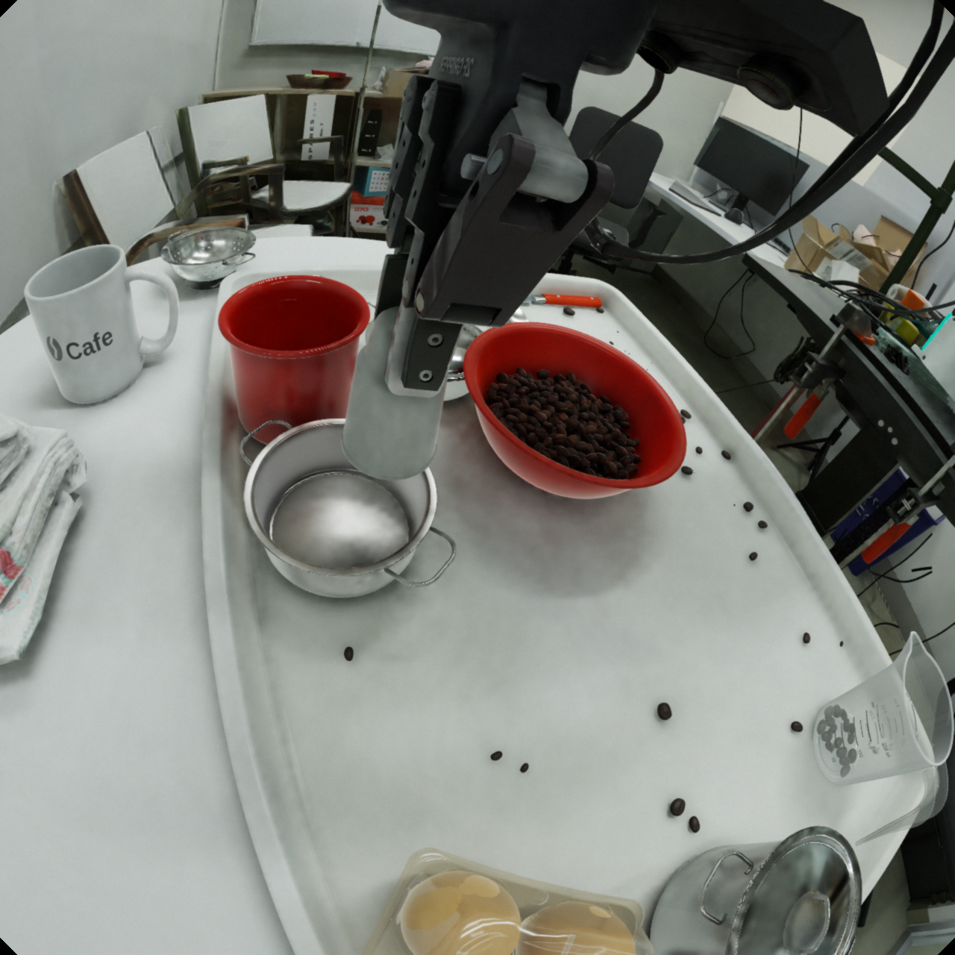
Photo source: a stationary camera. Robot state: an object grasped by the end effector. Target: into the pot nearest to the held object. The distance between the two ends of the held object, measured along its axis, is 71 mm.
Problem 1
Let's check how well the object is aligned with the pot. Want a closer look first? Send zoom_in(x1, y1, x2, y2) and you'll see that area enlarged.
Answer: zoom_in(150, 260, 560, 670)
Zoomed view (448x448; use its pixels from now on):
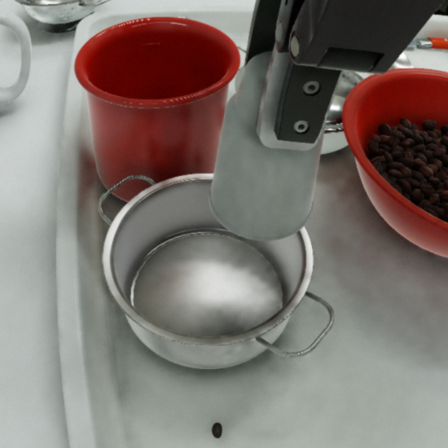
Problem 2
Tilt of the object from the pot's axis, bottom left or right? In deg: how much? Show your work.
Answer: Bottom at (260, 200)
20 mm back along its center line: (266, 168)
If it were straight, that would be at (265, 168)
The difference has a component of 0.4 px right
At about 2.37 px/mm, that's 0.4 / 2.37 = 0.2 mm
Its tail end leans asin(0.2 / 20) = 1° that way, so its bottom points left
Answer: Left, 1°
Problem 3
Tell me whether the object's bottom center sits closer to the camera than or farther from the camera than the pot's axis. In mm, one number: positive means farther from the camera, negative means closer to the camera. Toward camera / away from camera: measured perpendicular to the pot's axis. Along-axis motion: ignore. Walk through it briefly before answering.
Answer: Bottom at (260, 200), pot at (207, 248)
Gap along the axis ≈ 19.7 mm
Pushed straight in, it lands at (256, 228)
Its miss has a component of 24.1 px farther from the camera
Scale that way ≈ 1.68 px/mm
Offset = 24.1 / 1.68 = 14.3 mm
Answer: 14.3
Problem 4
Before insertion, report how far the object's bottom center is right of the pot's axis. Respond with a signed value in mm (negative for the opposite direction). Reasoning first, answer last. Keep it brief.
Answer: Bottom at (260, 200), pot at (207, 248)
Gap along the axis ≈ 19.7 mm
Pushed straight in, it lands at (256, 228)
Its miss has a component of 47.1 px right
Scale that way ≈ 2.12 px/mm
Offset = 47.1 / 2.12 = 22.2 mm
Answer: 22.2
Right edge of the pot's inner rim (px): (304, 256)
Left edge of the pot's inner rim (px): (112, 239)
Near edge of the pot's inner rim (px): (198, 336)
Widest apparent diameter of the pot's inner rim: 194 px
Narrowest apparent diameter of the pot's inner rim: 157 px
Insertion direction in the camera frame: [-0.24, 0.62, 0.74]
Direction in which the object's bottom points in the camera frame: [-0.25, 0.62, 0.74]
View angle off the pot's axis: 37°
